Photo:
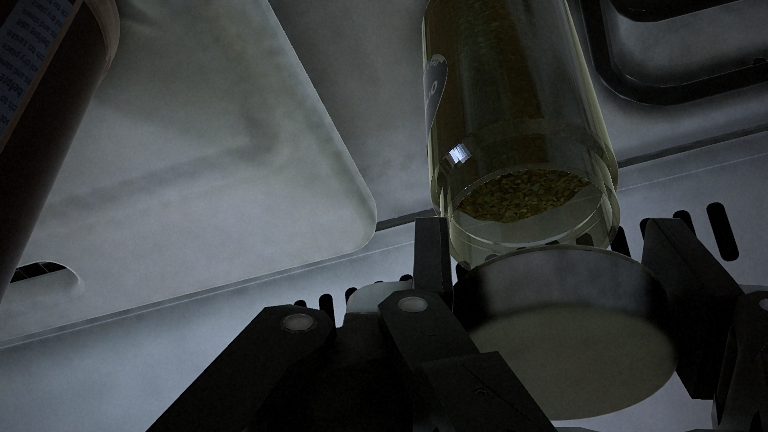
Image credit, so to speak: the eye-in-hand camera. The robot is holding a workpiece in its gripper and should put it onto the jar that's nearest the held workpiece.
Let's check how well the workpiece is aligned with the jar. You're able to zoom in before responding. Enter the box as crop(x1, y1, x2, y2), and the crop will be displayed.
crop(360, 42, 750, 432)
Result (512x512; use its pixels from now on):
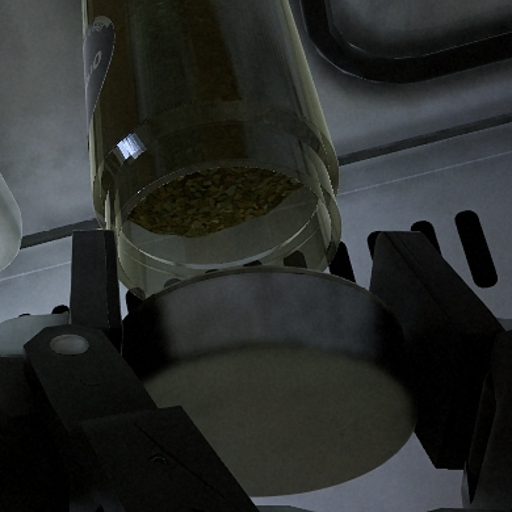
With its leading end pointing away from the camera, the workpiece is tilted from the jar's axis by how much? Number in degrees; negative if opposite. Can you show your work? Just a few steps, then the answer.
If it were straight, the workpiece would be seen about 54° from end-on
It's seen about 56° from end-on
Its rear end leans 56 - 54 = 2° further from the camera, so its leading end points nearer to the camera
Answer: -2
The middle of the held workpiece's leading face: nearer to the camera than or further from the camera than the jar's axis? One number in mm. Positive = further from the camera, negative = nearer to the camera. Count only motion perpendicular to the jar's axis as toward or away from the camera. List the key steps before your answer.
Leading end at (252, 355), jar at (223, 245)
Gap along the axis ≈ 22.6 mm
Pushed straight on, it lands at (234, 250)
Its miss has a component of 6.5 px further from the camera
Scale that way ≈ 3.83 px/mm
Offset = 6.5 / 3.83 = 1.7 mm
Answer: 1.7
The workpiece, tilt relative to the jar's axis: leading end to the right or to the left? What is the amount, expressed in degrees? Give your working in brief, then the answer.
Leading end at (252, 355)
10 mm back along its center line: (258, 409)
If it were straight, that would be at (262, 408)
The difference has a component of 3.3 px to the left
At about 6.71 px/mm, that's 3.3 / 6.71 = 0.5 mm
Its rear end leans asin(0.5 / 10) = 3° that way, so its leading end points to the right
Answer: 3° right
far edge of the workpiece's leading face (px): (264, 428)
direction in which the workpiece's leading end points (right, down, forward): [0.05, -0.75, 0.66]
